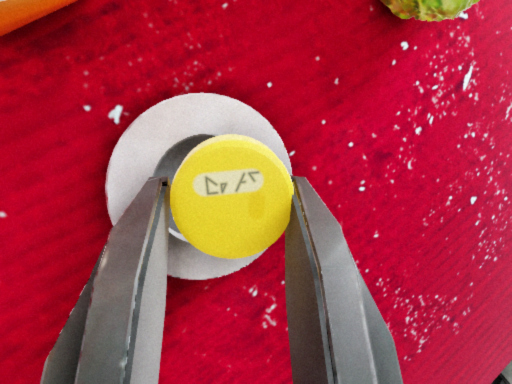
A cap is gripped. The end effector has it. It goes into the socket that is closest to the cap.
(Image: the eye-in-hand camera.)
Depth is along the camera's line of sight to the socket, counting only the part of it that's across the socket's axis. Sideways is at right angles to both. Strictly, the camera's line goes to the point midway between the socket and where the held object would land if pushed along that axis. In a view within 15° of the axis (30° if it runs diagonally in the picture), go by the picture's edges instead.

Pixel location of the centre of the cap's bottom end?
(232, 190)
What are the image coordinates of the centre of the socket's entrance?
(209, 190)
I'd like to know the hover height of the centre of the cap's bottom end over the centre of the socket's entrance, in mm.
5 mm
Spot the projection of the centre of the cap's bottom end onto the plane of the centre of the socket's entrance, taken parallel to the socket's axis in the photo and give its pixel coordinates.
(227, 188)
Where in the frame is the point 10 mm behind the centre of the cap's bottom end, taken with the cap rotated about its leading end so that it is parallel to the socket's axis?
(243, 196)
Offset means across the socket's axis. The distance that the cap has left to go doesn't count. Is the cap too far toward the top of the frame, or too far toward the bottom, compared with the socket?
Too far toward the top
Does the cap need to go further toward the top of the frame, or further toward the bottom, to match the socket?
Further toward the bottom
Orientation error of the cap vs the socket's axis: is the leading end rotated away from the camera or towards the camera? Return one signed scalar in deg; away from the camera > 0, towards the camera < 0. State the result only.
10
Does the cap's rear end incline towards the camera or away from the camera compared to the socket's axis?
Towards
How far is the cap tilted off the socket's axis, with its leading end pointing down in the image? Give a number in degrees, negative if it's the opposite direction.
-13
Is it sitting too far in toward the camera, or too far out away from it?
Too far out away from it
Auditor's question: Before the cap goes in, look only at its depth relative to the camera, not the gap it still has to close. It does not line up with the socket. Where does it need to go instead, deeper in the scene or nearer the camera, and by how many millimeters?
Nearer the camera, 4 mm
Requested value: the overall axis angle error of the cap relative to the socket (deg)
16 degrees
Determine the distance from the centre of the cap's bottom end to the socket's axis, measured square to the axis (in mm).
5 mm
